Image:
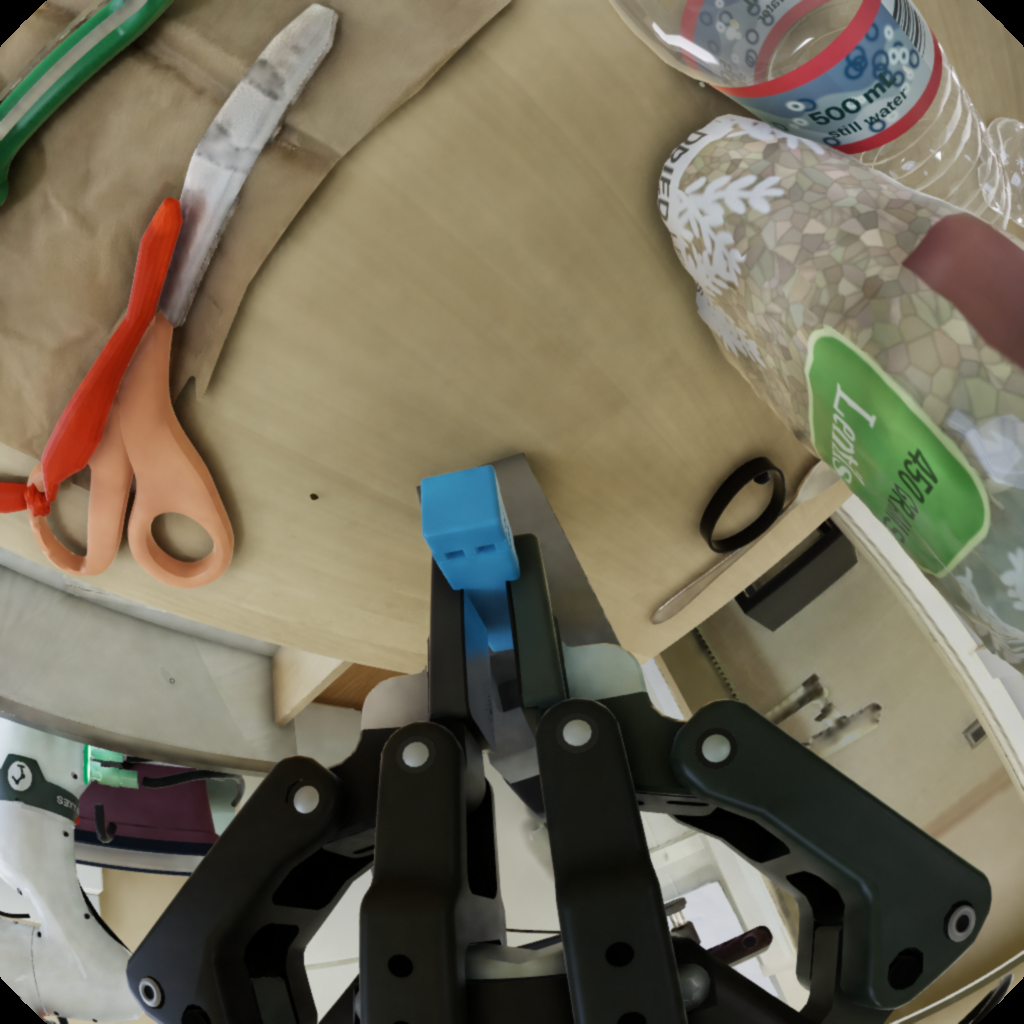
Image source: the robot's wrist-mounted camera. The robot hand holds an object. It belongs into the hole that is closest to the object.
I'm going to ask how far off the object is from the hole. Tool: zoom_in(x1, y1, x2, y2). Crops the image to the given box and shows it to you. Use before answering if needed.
zoom_in(390, 430, 690, 730)
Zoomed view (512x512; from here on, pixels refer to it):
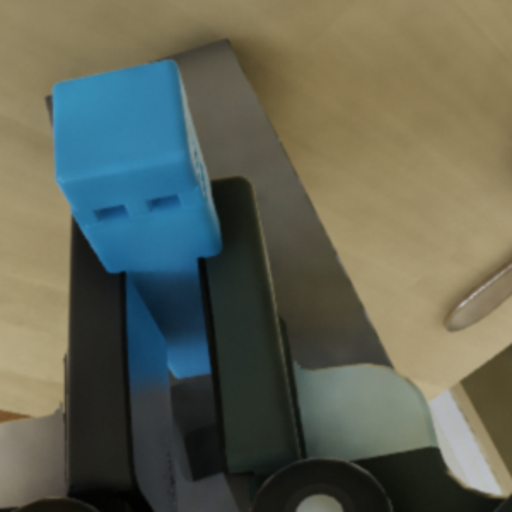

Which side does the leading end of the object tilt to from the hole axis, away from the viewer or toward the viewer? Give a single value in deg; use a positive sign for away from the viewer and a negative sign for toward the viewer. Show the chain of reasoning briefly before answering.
If it were straight, the object would be seen about 29° from end-on
It's seen about 20° from end-on
Its rear end leans 29 - 20 = 9° toward the viewer, so its leading end points away from the viewer
=> 9

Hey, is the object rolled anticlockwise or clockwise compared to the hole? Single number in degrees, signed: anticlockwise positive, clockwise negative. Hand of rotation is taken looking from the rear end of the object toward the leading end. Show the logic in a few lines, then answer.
Across its leading end, its midline runs from (171,346) to (252,332)
Matched to the hole, that would run from (172,353) to (250,325)
So it's rolled about 10° clockwise
=> -10

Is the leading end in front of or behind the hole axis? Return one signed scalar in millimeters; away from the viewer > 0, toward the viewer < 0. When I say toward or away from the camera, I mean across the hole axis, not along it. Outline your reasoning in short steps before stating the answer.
Leading end at (211,339), hole at (224,418)
Gap along the axis ≈ 3.3 mm
Pushed straight in, it lands at (214,349)
Its miss has a component of 68.9 px away from the viewer
Scale that way ≈ 5.88 px/mm
Offset = 68.9 / 5.88 = 11.7 mm
=> 11.7

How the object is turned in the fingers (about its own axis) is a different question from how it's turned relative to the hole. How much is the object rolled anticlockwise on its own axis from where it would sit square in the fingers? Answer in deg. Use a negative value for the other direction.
1

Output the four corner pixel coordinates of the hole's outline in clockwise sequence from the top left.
(155,391), (260,355), (296,446), (185,484)

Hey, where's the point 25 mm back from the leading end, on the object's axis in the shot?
(184,277)

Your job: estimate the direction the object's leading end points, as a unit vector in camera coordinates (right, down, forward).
[0.14, 0.53, 0.84]

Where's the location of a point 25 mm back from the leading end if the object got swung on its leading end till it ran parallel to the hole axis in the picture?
(183,249)

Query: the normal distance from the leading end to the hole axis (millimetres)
11.9
